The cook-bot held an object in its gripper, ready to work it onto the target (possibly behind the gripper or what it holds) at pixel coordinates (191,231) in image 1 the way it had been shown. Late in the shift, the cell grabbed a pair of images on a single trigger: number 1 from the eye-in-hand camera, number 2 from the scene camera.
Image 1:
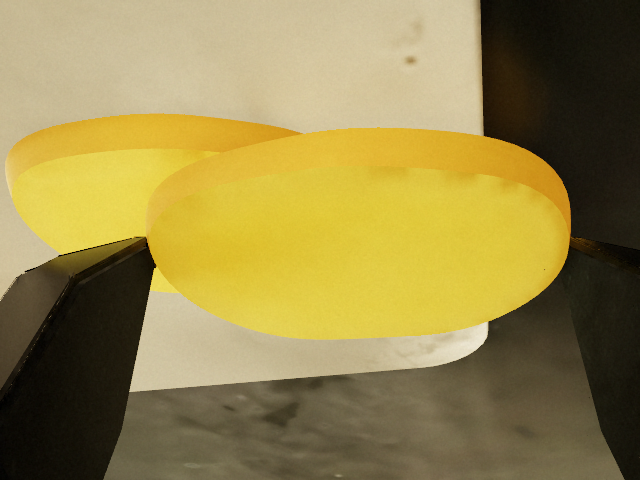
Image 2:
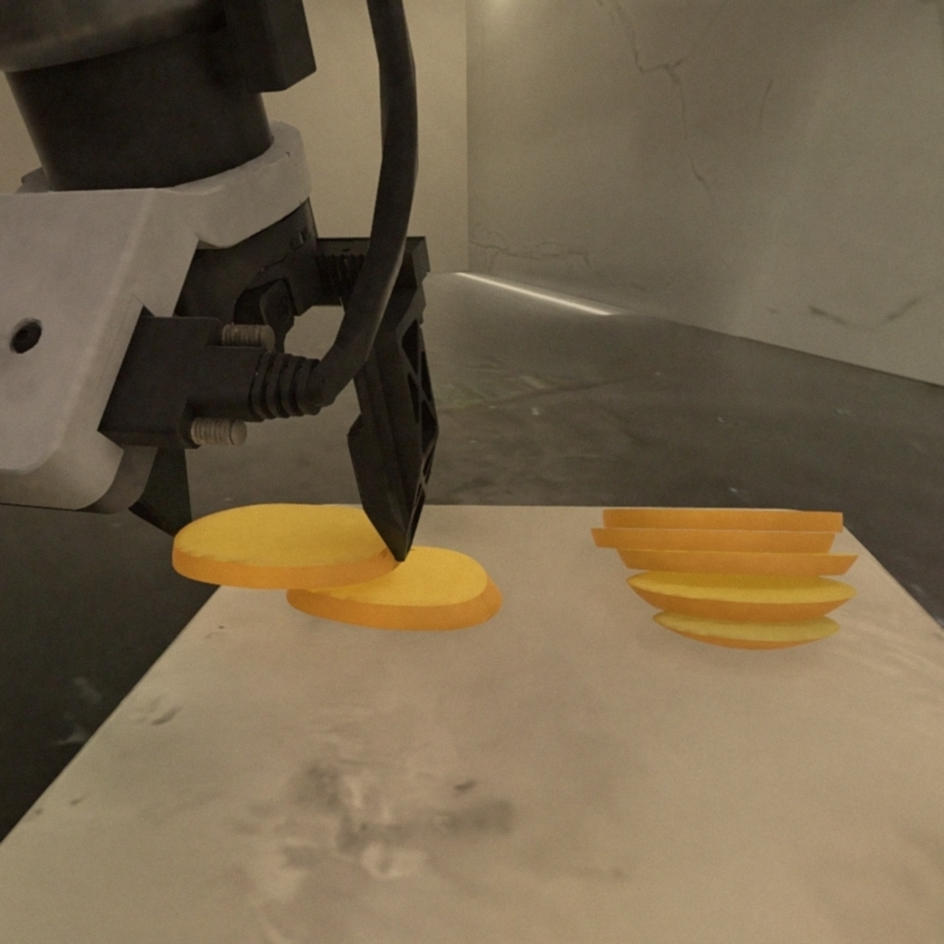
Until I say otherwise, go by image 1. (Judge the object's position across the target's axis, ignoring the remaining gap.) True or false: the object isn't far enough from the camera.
True
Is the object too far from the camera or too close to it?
Too close to the camera, by 8 mm.
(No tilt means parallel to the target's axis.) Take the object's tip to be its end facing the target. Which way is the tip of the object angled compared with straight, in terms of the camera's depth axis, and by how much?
Away from the camera, 2°
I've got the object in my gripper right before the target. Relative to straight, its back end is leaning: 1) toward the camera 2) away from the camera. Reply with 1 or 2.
1
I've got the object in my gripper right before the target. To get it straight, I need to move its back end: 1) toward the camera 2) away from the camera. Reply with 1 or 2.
2
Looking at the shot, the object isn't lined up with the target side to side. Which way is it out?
Right
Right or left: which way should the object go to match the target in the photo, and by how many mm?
Left, 30 mm
